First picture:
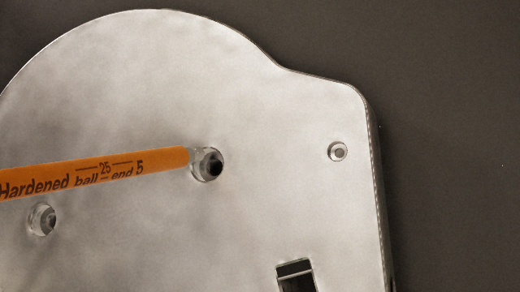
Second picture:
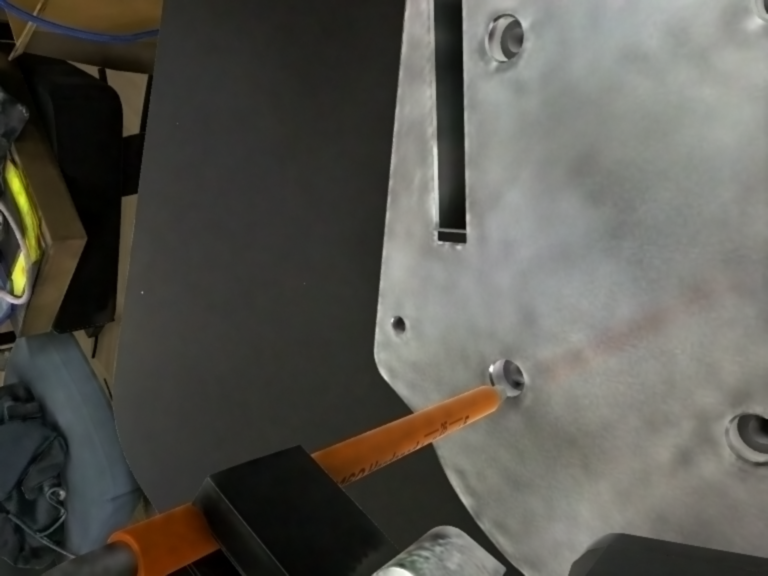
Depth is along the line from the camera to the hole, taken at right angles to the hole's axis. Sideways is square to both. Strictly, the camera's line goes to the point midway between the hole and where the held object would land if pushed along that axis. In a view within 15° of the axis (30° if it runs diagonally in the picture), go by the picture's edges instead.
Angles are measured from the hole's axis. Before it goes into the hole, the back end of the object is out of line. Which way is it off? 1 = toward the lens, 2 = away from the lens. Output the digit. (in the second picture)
1

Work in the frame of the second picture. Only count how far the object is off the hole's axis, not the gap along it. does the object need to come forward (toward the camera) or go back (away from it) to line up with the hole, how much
forward, 1.8 mm

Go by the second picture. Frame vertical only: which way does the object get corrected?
Toward the top

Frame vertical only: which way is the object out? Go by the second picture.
Toward the bottom
